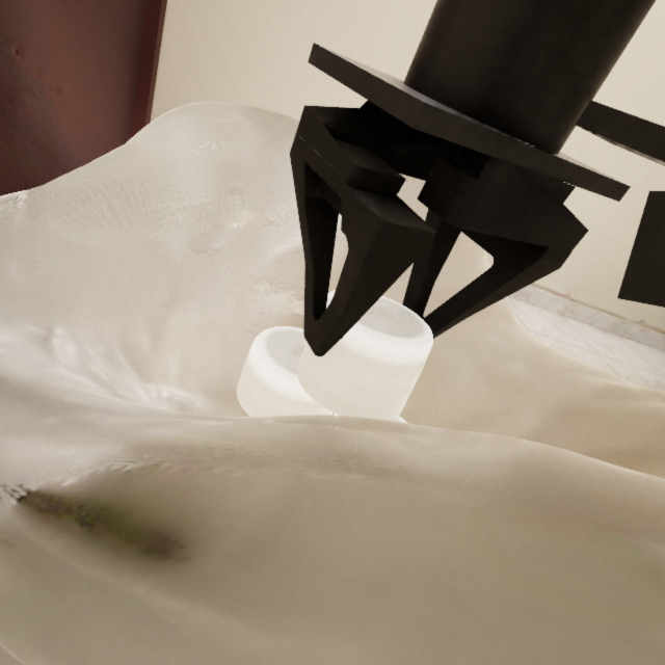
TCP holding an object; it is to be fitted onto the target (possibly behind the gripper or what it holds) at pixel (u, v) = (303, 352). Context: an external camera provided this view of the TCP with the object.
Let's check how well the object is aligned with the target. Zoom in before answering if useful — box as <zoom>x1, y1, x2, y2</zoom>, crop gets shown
<zoom>250, 250, 550, 550</zoom>
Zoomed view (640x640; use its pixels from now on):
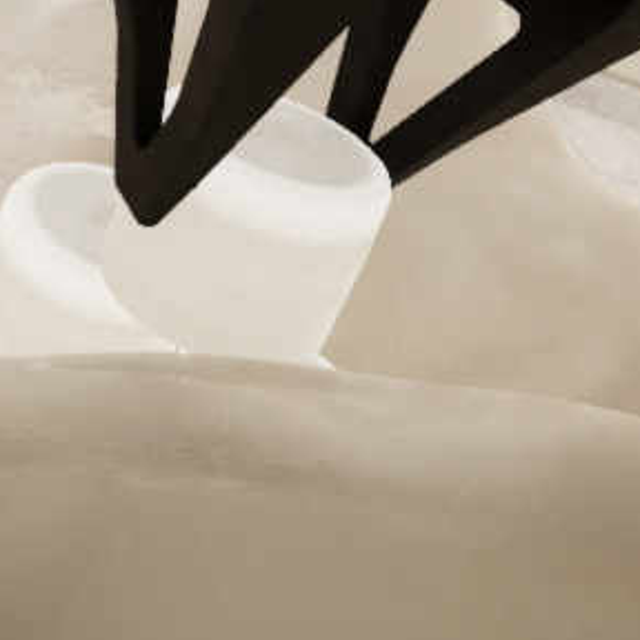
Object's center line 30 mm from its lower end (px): (261, 173)
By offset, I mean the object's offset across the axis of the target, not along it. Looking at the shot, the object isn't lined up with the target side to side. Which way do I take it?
Left
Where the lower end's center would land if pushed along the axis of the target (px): (210, 297)
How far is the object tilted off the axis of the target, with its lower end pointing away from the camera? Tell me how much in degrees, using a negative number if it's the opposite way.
-3.2
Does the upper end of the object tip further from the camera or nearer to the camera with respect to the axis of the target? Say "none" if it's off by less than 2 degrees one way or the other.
Further
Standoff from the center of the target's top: 3.0 mm
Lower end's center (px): (215, 287)
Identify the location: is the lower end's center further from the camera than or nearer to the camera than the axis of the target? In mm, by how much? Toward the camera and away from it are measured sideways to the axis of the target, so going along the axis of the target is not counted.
Nearer, 14.0 mm
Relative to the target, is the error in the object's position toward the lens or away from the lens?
Toward the lens
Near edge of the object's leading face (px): (194, 354)
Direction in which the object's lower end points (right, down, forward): [-0.31, 0.85, 0.43]
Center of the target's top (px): (113, 218)
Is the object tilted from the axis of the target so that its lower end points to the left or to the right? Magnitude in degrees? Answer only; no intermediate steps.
Right, 2.9 degrees
